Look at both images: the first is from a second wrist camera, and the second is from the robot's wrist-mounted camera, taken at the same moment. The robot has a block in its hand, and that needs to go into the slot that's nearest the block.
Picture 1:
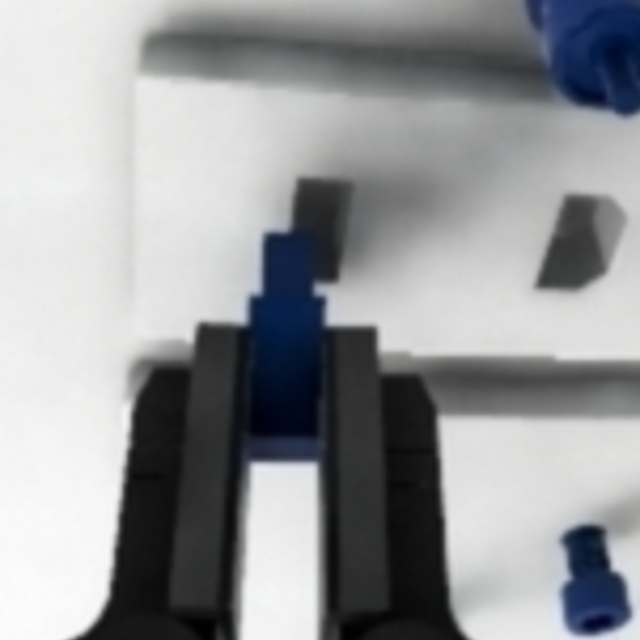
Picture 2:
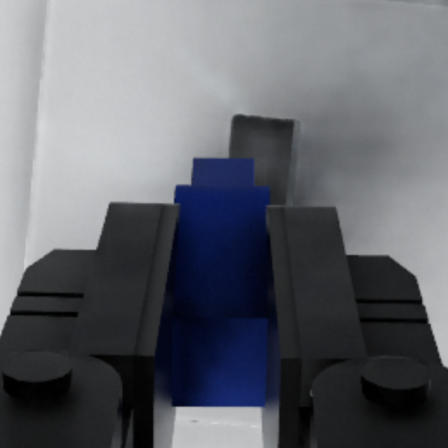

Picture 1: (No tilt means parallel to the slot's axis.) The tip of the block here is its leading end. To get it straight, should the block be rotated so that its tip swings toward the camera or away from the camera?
Away from the camera

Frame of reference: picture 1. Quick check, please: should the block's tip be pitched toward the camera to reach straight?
No

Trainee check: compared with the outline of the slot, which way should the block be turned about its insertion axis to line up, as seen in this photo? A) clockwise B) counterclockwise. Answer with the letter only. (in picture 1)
A

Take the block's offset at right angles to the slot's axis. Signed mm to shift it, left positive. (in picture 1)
-3.9 mm

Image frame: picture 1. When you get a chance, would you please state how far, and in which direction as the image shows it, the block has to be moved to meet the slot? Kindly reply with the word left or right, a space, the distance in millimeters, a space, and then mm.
right 3.9 mm

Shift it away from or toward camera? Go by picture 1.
Toward

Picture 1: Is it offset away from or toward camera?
Away

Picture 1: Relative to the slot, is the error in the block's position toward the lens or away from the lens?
Away from the lens
